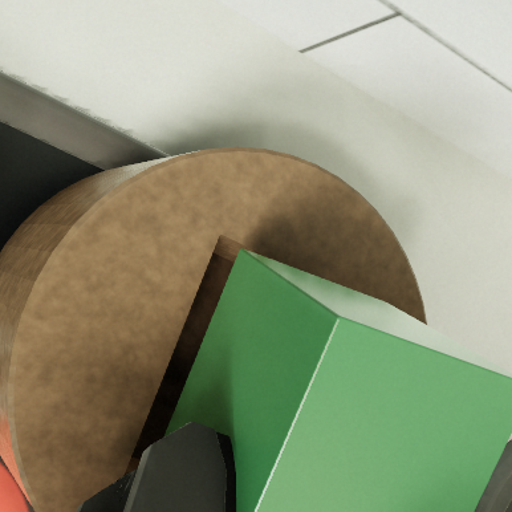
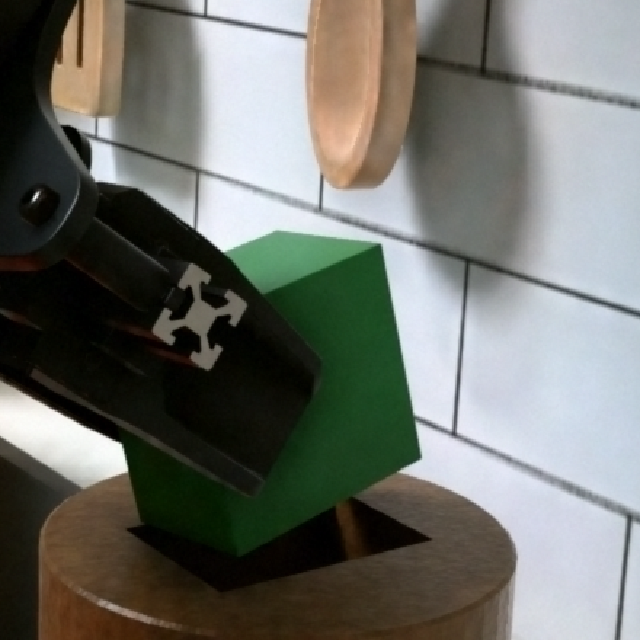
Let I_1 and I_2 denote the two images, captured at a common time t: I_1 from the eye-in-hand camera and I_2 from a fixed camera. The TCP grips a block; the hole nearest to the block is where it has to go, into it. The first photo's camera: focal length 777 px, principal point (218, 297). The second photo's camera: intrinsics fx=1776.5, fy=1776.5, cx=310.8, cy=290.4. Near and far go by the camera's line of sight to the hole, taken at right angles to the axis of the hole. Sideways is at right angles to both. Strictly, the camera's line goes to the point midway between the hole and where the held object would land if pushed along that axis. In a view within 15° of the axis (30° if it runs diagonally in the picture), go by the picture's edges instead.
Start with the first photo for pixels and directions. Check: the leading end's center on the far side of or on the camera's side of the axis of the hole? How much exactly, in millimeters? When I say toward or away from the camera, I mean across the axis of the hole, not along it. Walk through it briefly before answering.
The first photo: leading end at (268, 390), hole at (246, 383)
The second photo: leading end at (282, 490), hole at (279, 534)
Let g be the gap along the axis, d the offset away from the first photo's camera, and s the offset downward in the first photo
s ≈ -0.3 mm
In the first photo it looks 3.4 mm out along the axis: 0.49 g + 0.87 d = 3.4
In the second photo it looks 6.9 mm out along the axis: 0.93 g - 0.31 d - 0.22 s = 6.9
Solving: g = 7.3 mm, d = -0.2 mm
So: camera's side, 0.2 mm
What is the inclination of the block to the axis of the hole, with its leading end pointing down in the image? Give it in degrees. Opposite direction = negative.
-13
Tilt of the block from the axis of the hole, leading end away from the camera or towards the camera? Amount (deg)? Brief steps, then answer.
Leading end at (268, 390)
30 mm back along its center line: (346, 481)
If it were straight, that would be at (388, 439)
The difference has a component of 19.3 px towards the camera
At about 6.71 px/mm, that's 19.3 / 6.71 = 2.9 mm
Its rear end leans asin(2.9 / 30) = 6° that way, so its leading end points away from the camera
So: away, 6°
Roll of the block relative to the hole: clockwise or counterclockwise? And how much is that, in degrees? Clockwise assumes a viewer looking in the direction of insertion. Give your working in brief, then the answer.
Across its leading end, its midline runs from (221, 499) to (316, 275)
Matched to the hole, that would run from (213, 497) to (324, 279)
So it's rolled about 4° counterclockwise
So: counterclockwise, 4°
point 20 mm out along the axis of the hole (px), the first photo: (311, 410)
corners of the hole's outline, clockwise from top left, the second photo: (124, 528), (329, 484), (433, 539), (221, 592)
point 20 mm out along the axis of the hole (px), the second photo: (284, 416)
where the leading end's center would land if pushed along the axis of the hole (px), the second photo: (280, 533)
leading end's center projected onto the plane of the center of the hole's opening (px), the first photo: (246, 381)
